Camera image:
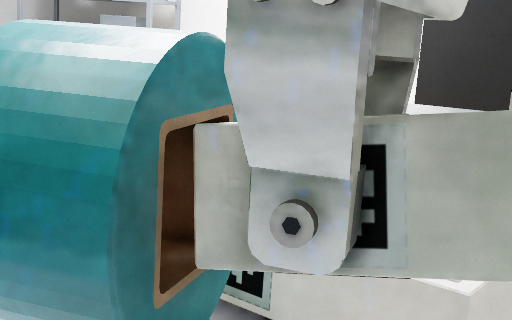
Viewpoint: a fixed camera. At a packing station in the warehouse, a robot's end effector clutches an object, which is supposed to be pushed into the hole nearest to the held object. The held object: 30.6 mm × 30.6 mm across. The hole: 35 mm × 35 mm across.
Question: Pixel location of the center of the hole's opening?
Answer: [197, 197]
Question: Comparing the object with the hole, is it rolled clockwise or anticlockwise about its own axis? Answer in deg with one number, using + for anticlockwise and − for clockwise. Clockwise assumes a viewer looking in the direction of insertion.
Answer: -10.3
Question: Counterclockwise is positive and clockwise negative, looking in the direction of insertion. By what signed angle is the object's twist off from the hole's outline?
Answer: -10.3°
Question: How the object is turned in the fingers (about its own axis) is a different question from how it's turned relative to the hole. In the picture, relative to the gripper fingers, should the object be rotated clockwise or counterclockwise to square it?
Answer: It should be rotated counterclockwise.
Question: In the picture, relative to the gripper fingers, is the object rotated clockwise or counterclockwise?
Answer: It's rotated clockwise.
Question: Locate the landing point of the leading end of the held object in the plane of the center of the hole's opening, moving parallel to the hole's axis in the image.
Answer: [200, 190]
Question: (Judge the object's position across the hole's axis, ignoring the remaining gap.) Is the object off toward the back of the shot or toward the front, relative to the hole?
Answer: Toward the back
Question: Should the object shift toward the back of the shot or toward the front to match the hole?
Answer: Toward the front
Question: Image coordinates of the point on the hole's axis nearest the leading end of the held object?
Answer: [218, 201]
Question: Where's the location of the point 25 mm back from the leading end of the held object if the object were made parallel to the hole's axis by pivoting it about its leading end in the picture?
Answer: [329, 210]
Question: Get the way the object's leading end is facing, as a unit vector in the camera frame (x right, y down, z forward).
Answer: [-0.93, 0.02, 0.35]
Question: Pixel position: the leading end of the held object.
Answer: [221, 193]
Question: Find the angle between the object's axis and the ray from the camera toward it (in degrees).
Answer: 66.2
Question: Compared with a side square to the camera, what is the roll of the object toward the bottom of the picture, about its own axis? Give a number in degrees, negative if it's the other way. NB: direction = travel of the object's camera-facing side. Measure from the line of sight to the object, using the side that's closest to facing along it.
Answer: 2.1
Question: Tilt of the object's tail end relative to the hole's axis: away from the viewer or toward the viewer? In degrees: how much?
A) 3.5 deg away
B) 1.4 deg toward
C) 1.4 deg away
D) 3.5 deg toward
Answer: D
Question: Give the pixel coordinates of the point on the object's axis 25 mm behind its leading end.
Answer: [328, 193]
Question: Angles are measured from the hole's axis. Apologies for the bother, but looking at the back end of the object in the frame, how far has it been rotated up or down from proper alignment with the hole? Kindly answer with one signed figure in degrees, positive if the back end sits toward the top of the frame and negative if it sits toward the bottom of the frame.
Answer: +8.1°
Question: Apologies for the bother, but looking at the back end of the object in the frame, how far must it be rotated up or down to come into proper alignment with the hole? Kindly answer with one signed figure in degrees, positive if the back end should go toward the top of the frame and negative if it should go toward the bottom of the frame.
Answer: -8.1°
